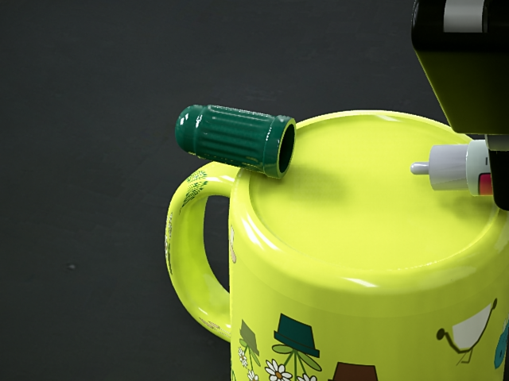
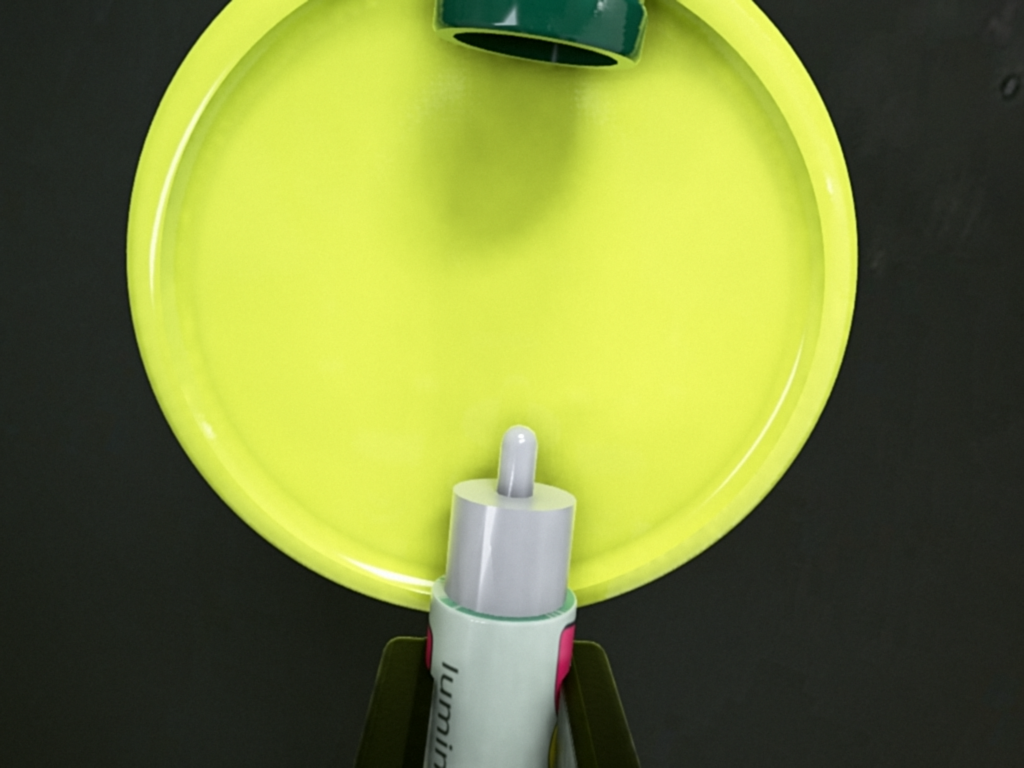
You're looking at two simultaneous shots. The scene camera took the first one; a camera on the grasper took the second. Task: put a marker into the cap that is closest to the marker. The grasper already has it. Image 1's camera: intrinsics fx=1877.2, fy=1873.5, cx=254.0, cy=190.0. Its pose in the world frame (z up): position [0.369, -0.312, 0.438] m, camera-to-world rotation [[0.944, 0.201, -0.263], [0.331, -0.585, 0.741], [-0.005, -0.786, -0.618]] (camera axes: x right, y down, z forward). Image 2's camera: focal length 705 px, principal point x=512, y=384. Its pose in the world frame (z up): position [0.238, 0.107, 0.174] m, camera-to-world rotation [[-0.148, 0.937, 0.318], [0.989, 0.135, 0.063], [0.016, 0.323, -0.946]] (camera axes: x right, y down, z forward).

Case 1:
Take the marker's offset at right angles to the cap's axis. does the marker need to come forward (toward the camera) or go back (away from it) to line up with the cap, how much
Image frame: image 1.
forward, 4.4 mm
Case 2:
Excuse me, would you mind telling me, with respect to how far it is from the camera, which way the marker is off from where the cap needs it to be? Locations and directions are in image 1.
Too far from the camera
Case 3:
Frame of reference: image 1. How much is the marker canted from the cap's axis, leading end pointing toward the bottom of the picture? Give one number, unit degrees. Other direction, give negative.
12.8
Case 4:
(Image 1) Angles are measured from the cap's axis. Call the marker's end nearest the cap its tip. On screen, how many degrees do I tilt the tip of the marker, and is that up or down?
12.8°, up
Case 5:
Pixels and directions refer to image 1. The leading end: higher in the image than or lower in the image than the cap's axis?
Higher
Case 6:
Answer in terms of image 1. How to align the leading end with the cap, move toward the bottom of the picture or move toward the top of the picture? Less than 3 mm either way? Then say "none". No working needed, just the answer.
none
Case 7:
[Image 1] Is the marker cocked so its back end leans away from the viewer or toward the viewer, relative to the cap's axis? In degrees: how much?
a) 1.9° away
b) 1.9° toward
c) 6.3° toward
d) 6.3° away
c
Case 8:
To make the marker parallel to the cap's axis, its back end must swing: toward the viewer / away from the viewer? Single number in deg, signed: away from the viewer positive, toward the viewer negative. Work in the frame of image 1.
6.3
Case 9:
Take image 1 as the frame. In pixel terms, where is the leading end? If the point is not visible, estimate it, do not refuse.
x=410, y=168
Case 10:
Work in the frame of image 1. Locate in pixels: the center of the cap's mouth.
x=286, y=148
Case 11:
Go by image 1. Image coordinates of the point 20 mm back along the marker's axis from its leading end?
x=476, y=166
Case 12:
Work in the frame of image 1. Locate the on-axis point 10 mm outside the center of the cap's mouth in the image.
x=319, y=155
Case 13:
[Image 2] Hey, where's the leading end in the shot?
x=521, y=425
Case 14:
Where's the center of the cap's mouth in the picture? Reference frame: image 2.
x=535, y=50
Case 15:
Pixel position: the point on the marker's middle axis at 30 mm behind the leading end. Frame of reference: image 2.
x=497, y=689
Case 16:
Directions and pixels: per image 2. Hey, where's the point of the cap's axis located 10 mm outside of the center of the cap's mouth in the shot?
x=518, y=166
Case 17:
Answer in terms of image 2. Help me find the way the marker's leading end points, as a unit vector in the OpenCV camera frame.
[0.09, -0.99, -0.09]
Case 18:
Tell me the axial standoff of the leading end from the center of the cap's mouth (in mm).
36.6 mm
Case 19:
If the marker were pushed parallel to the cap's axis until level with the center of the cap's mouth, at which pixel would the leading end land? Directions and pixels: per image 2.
x=581, y=60
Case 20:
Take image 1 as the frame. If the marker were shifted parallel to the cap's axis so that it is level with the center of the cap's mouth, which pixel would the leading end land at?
x=291, y=144
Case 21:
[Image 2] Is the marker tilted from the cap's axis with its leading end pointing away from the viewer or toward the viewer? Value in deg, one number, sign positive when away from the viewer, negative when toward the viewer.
13.8
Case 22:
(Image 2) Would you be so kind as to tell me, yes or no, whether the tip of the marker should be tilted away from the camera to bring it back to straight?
No
